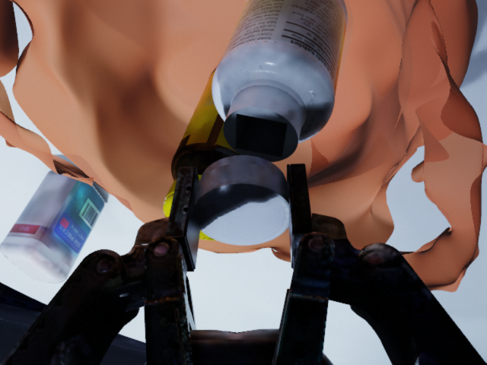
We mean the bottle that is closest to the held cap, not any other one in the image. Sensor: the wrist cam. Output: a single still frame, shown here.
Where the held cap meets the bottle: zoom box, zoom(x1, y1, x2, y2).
zoom(150, 50, 350, 250)
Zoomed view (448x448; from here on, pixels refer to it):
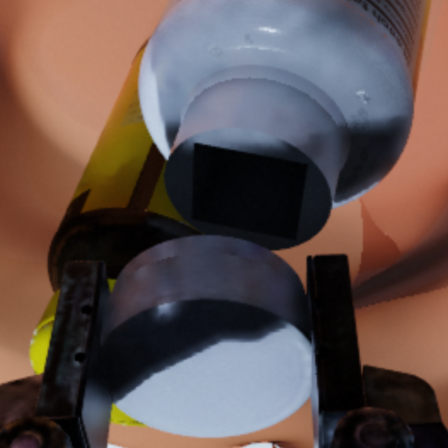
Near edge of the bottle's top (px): (265, 132)
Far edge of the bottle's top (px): (230, 246)

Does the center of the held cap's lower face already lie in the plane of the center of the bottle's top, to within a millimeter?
No
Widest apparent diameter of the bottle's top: 172 px
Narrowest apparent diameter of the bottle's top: 118 px
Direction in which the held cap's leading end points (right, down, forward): [0.02, -0.73, 0.68]

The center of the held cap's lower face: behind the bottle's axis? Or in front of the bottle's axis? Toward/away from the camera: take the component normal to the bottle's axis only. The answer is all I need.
Behind
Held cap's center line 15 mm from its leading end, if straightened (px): (189, 370)
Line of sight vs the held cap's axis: 48°
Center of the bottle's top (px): (246, 193)
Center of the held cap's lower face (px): (209, 305)
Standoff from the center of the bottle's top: 17.6 mm

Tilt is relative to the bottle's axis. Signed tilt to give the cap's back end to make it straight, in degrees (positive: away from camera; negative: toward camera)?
+7°

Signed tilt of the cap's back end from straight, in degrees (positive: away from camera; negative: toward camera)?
-7°

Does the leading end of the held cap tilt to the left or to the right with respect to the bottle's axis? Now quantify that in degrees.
Left, 12°

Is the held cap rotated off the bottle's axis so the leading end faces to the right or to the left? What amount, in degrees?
Left, 12°
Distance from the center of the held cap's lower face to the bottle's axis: 13.5 mm
